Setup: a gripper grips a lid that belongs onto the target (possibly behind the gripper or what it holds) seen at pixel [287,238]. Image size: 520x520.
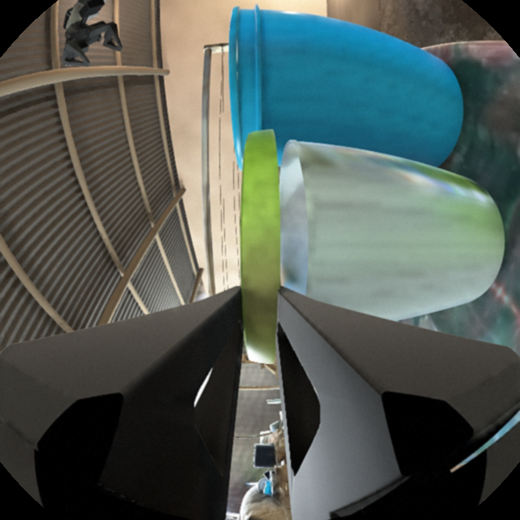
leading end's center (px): (270, 246)
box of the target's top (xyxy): [278, 139, 309, 337]
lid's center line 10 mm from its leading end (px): (254, 246)
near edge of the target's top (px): (309, 235)
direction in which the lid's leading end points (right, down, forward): [1.00, 0.00, 0.00]
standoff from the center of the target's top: 13 mm
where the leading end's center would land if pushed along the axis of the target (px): (291, 246)
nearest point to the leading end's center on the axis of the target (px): (269, 238)

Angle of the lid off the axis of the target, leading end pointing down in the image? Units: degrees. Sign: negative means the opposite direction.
1

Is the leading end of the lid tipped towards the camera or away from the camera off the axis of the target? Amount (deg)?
towards, 1 degree

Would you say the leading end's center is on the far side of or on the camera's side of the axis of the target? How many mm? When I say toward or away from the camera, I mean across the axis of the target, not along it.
Unclear from this view: probably between 35 mm to the camera's side and 13 mm to the camera's side. A closer look or another angle would help.

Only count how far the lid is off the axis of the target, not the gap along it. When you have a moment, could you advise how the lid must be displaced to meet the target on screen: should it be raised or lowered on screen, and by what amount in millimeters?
Raised, 5 mm

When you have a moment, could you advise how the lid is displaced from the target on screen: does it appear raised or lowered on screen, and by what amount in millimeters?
Lowered, 5 mm
